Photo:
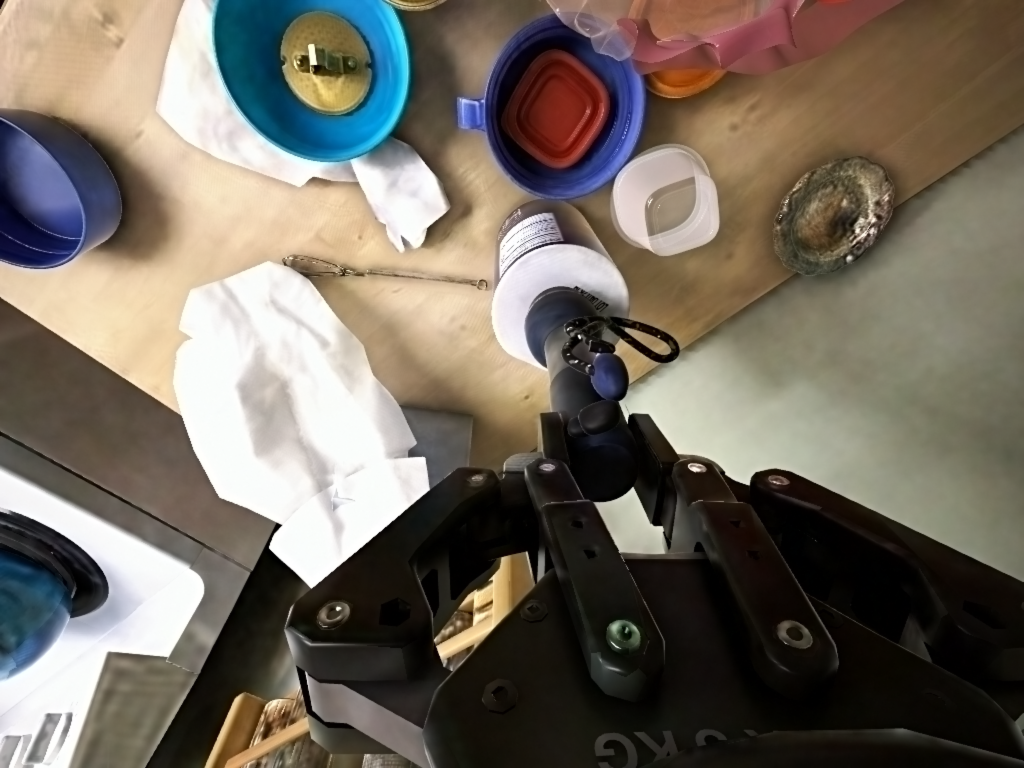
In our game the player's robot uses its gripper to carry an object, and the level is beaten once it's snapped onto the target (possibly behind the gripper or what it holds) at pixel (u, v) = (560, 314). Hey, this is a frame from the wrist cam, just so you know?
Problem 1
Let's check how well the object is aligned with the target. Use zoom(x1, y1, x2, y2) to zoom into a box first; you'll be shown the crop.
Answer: zoom(340, 170, 680, 510)
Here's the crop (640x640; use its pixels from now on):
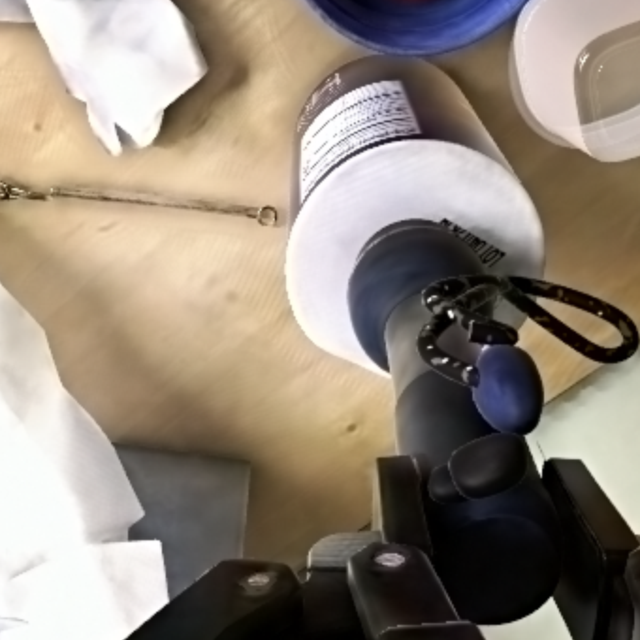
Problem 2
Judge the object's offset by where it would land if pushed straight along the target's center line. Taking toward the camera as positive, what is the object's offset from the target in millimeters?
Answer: 1.0 mm
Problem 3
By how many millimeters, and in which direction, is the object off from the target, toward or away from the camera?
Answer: 1.0 mm toward the camera
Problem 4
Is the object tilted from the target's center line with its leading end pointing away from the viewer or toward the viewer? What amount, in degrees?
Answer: 5° away
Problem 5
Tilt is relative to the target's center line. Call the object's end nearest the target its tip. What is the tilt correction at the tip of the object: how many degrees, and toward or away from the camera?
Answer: 5° toward the camera
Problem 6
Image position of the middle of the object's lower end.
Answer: (412, 277)
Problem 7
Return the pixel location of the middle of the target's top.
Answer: (415, 271)
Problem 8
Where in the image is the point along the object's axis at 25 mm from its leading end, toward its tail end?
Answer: (420, 304)
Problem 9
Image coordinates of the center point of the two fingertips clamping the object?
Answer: (471, 506)
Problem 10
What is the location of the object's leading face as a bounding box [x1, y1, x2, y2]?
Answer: [352, 217, 473, 333]
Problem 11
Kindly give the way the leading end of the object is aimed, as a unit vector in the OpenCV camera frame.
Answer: [0.00, -0.45, 0.89]
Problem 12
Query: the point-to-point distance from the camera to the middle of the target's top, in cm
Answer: 29.7 cm
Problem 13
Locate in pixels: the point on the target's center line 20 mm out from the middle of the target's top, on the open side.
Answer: (423, 297)
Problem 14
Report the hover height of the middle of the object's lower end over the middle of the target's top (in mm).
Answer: 6.0
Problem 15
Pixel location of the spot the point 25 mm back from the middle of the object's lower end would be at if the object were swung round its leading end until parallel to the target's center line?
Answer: (422, 311)
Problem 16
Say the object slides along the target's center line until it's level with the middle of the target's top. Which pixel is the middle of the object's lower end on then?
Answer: (410, 270)
